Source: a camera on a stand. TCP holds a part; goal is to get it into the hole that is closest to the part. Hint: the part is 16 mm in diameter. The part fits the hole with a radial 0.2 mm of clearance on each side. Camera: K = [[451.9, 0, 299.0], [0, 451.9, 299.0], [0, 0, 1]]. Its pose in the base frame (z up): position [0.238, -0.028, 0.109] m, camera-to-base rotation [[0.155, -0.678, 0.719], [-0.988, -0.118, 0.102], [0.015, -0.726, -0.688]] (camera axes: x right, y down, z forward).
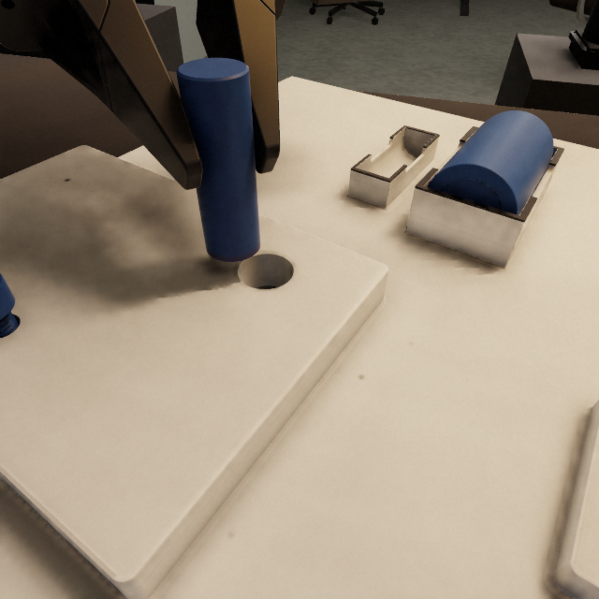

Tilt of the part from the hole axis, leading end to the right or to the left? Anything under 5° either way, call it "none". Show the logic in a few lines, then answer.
Leading end at (233, 246)
30 mm back along its center line: (222, 149)
If it were straight, that would be at (223, 150)
The difference has a component of 1.3 px to the left
At about 4.02 px/mm, that's 1.3 / 4.02 = 0.3 mm
Its rear end leans asin(0.3 / 30) = 1° that way, so its leading end points to the right
Final answer: none
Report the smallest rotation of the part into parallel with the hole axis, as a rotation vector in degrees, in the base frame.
[1, -1, 0]
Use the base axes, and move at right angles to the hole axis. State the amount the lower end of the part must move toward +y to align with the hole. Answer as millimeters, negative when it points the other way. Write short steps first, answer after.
Move to the right ≈ 9.0 mm, along [0.28, -0.96, 0.00]
Move further from the camera ≈ -2.7 mm, along [0.96, 0.28, 0.00]
y: 9.0 × -0.96 + -2.7 × 0.28 = -9.4 mm
Final answer: -9.4
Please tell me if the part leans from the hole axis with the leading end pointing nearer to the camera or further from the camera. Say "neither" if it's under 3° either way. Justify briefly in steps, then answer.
If it were straight, the part would be seen about 53° from end-on
It's seen about 54° from end-on
Its rear end leans 54 - 53 = 1° further from the camera, so its leading end points nearer to the camera
Final answer: neither
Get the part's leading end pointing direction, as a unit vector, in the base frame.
[-0.01, -0.01, -1.00]
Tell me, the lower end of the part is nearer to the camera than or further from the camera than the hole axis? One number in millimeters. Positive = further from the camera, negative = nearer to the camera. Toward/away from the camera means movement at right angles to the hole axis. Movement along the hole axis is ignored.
+2.7
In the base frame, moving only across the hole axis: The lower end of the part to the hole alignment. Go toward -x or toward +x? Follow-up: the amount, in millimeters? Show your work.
Move to the right ≈ 9.0 mm, along [0.28, -0.96, 0.00]
Move further from the camera ≈ -2.7 mm, along [0.96, 0.28, 0.00]
x: 9.0 × 0.28 + -2.7 × 0.96 = -0.1 mm
Final answer: 0.1 mm -x
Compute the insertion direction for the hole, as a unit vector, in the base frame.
[0.00, 0.00, -1.00]
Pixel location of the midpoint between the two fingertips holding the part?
(238, 173)
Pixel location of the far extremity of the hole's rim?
(263, 253)
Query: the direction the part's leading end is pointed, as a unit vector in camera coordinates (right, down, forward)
[0.00, 0.73, 0.68]
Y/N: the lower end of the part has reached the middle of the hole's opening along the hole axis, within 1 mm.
no
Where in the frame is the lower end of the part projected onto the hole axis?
(264, 250)
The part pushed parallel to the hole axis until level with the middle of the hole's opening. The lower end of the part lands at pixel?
(235, 266)
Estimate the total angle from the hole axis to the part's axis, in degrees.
1
